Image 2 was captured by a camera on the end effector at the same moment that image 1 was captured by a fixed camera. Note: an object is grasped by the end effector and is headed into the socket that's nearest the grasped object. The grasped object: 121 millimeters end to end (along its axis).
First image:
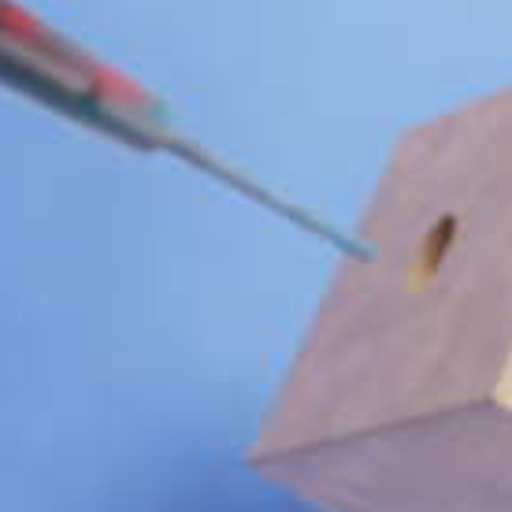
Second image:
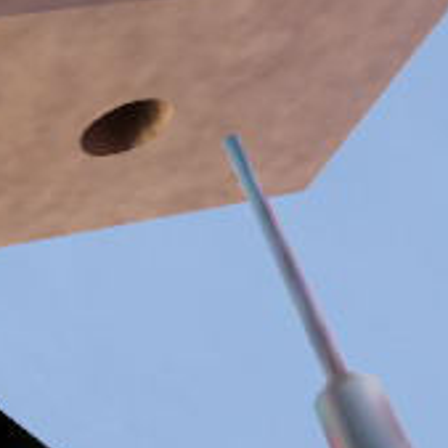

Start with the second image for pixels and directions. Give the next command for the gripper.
Shift the object 6.1 mm to the left and 3.6 mm toward the viewer. Then push it straight in.
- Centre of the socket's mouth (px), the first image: (430, 254)
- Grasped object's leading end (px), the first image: (370, 255)
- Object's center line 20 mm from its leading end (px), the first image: (144, 125)
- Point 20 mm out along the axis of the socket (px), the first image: (203, 119)
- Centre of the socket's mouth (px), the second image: (125, 128)
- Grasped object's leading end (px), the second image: (229, 138)
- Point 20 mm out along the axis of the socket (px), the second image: (237, 399)
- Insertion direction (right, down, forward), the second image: [-0.36, -0.86, 0.38]
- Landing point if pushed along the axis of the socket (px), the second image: (218, 113)
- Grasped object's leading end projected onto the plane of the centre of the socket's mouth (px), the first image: (392, 268)
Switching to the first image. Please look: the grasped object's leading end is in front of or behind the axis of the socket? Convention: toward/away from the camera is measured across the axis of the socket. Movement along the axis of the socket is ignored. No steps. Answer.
Behind
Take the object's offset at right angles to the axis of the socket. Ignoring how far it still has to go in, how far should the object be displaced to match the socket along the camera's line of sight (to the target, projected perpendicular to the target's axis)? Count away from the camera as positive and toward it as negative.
-6.7 mm
